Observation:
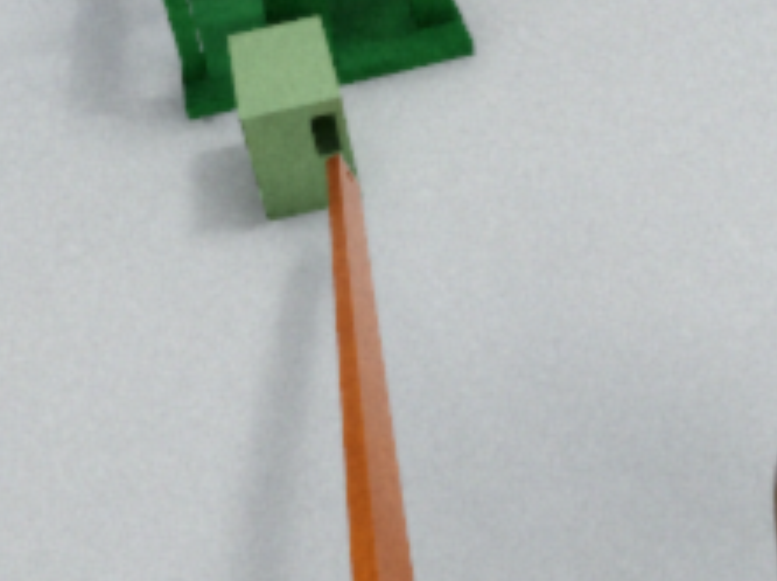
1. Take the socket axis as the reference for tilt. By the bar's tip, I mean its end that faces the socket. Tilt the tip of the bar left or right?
Left
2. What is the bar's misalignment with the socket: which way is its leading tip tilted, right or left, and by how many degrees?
Right, 3 degrees
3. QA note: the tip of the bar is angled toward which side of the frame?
Right
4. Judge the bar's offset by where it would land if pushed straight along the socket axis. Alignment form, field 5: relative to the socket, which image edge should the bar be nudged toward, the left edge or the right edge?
Left edge
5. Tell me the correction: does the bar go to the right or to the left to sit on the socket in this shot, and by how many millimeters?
To the left, 3.3 millimeters
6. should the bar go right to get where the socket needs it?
no
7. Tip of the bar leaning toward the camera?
No
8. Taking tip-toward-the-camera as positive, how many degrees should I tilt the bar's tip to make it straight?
21 degrees
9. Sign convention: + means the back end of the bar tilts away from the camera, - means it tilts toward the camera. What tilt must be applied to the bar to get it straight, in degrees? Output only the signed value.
+21
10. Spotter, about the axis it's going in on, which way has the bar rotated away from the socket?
Counterclockwise
